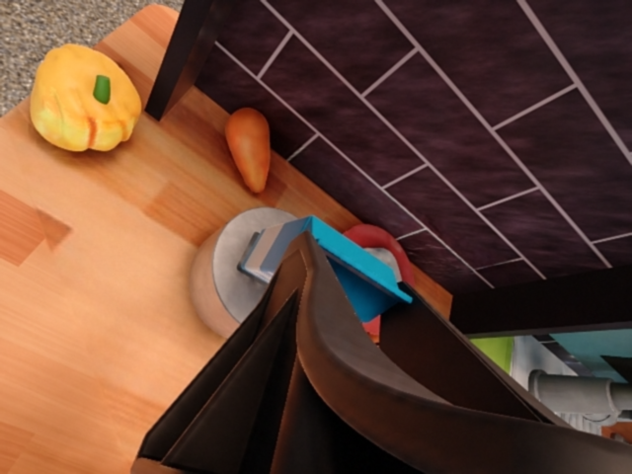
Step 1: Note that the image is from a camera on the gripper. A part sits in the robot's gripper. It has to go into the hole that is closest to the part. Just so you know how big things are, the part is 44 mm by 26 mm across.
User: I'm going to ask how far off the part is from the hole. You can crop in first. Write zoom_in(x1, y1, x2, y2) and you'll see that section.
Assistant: zoom_in(150, 130, 410, 390)
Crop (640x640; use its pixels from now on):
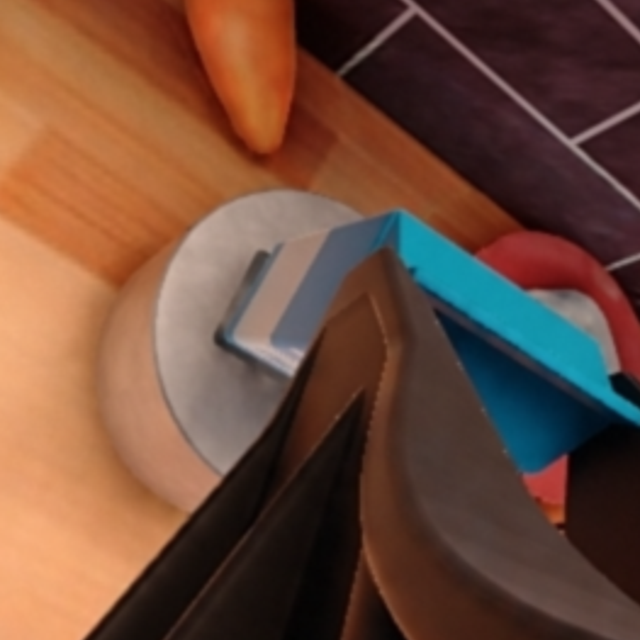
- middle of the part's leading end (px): (328, 335)
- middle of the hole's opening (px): (312, 341)
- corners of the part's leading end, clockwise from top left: (277, 239), (426, 333), (377, 427), (220, 337)
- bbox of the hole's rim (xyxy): [210, 246, 401, 435]
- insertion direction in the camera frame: [-0.57, 0.28, 0.77]
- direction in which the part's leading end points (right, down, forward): [-0.39, 0.05, 0.92]
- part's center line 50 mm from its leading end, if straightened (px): (458, 280)
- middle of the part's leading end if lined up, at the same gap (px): (329, 334)
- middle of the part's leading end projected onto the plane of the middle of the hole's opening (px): (311, 342)

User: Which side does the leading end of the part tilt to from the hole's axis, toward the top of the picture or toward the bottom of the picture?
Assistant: up

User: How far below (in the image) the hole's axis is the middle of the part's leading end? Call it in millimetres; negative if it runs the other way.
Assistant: +0.1

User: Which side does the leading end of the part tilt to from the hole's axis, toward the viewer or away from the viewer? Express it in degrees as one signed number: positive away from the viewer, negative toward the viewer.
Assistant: +17

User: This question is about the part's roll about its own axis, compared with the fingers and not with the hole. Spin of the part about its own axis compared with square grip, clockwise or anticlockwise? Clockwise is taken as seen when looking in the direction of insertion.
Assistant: clockwise
